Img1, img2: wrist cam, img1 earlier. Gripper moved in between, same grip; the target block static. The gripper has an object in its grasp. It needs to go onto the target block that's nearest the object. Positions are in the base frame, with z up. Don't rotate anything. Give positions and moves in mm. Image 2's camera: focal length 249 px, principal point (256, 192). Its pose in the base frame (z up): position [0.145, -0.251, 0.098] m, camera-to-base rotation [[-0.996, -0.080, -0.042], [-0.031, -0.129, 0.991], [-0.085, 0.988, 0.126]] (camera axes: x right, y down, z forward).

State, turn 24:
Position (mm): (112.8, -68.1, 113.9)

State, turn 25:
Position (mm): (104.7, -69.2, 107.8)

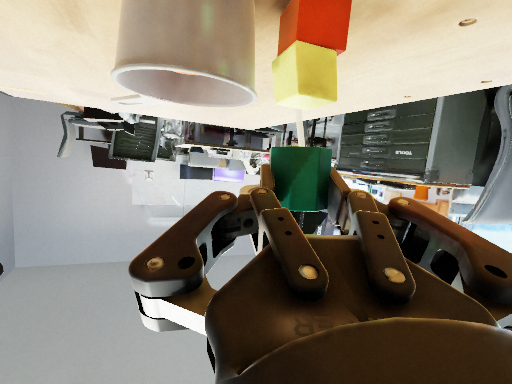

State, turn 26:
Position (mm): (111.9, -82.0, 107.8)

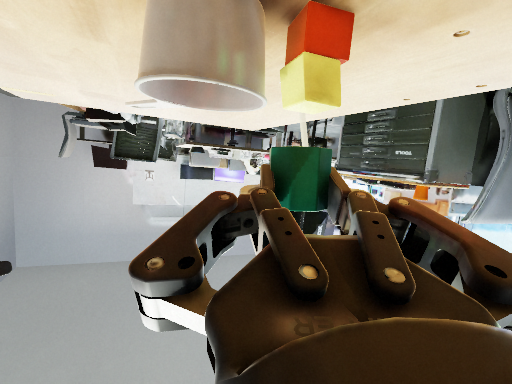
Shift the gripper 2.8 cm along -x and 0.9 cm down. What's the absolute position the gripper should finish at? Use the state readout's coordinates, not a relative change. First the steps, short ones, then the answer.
Now at (111.9, -82.0, 107.8)
Move by (-28.0, 0.0, -9.0)
x: 111.9 - 28.0 = 83.9
y: -82.0 + 0.0 = -82.0
z: 107.8 - 9.0 = 98.8
So: (83.9, -82.0, 98.8)
